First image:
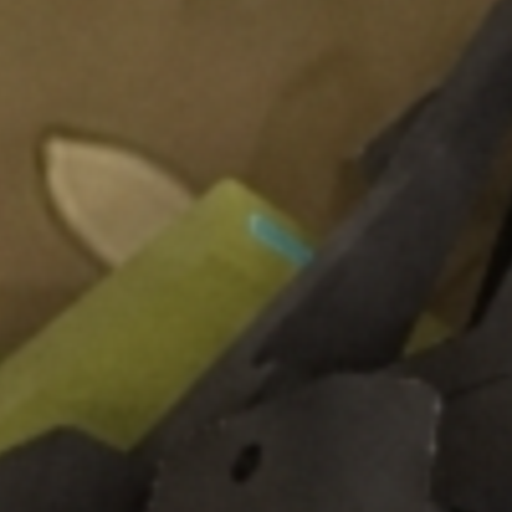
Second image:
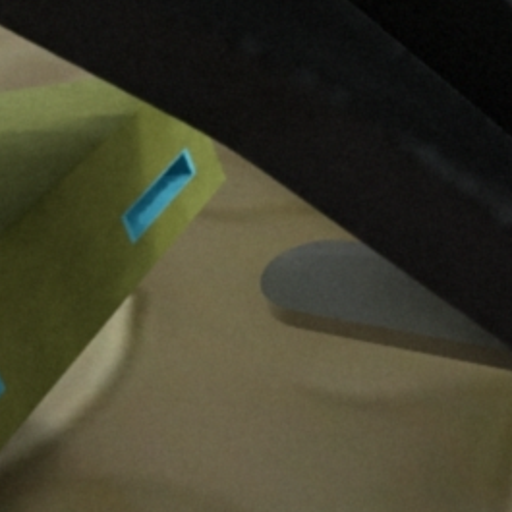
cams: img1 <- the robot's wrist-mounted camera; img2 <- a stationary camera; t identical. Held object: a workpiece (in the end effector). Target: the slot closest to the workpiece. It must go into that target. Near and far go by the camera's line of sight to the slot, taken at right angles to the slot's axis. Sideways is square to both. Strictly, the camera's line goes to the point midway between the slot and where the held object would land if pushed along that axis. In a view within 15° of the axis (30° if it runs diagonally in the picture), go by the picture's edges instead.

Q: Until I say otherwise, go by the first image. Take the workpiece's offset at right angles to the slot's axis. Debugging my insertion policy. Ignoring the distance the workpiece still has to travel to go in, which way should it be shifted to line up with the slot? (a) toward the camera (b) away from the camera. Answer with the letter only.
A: a

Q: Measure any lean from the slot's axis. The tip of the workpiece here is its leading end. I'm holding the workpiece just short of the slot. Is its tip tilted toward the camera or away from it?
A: Toward the camera.

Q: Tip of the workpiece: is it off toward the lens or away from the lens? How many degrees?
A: Toward the lens, 7°

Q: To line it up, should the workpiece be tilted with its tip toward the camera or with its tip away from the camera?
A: Tilt it 7° with its tip away from the camera.
